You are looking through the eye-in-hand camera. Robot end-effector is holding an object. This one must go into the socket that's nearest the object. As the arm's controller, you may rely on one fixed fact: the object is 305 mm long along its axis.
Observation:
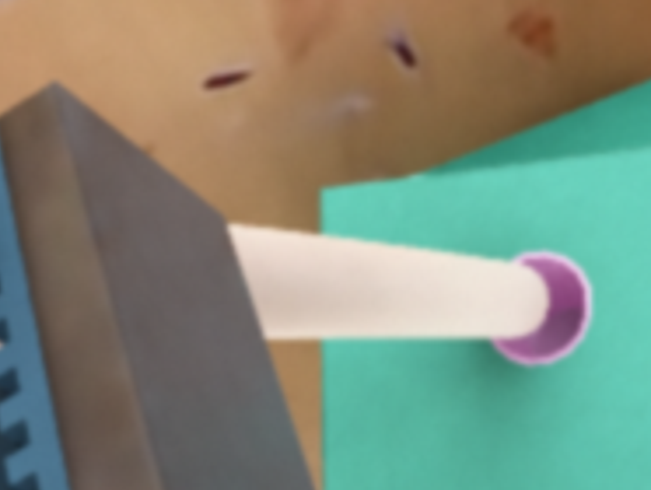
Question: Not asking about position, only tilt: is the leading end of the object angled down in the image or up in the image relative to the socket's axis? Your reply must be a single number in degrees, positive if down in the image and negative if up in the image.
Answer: -17
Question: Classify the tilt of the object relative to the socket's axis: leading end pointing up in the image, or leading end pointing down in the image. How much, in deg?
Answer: 17 degrees up
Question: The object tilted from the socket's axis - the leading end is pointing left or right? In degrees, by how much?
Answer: 1 degree right
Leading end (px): (512, 299)
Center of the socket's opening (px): (537, 307)
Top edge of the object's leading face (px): (509, 262)
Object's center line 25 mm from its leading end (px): (468, 302)
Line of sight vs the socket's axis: 21 degrees
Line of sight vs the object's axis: 14 degrees
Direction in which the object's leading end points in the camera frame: [0.30, 0.15, 0.94]
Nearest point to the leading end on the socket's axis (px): (531, 300)
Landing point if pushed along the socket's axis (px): (519, 307)
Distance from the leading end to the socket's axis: 3 mm
